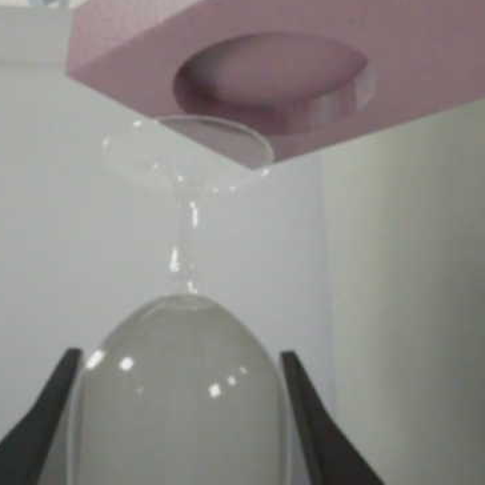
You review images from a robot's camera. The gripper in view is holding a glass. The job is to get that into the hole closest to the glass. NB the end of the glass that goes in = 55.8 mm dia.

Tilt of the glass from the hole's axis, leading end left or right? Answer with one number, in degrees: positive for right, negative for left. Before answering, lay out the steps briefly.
Leading end at (187, 156)
50 mm back along its center line: (183, 309)
If it were straight, that would be at (182, 310)
The difference has a component of 1.5 px right
At about 3.38 px/mm, that's 1.5 / 3.38 = 0.4 mm
Its rear end leans asin(0.4 / 50) = 0° that way
=> 0
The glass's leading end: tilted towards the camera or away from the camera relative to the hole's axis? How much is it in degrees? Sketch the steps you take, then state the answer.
If it were straight, the glass would be seen about 65° from end-on
It's seen about 64° from end-on
Its rear end leans 65 - 64 = 1° towards the camera, so its leading end points away from the camera
=> 1° away
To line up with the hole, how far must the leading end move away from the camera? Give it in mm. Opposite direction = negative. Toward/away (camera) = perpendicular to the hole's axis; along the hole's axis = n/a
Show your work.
Leading end at (187, 156), hole at (272, 91)
Gap along the axis ≈ 5.7 mm
Pushed straight in, it lands at (188, 140)
Its miss has a component of 49.2 px away from the camera
Scale that way ≈ 1.54 px/mm
Offset = 49.2 / 1.54 = 31.9 mm
=> -31.9
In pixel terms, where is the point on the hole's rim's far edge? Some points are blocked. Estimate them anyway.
(266, 136)
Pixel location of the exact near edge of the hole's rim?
(280, 31)
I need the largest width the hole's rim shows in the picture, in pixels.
204
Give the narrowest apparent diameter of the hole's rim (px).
105
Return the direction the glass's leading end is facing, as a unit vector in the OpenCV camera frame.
[0.01, -0.91, 0.42]
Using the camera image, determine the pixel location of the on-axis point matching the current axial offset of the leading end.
(273, 109)
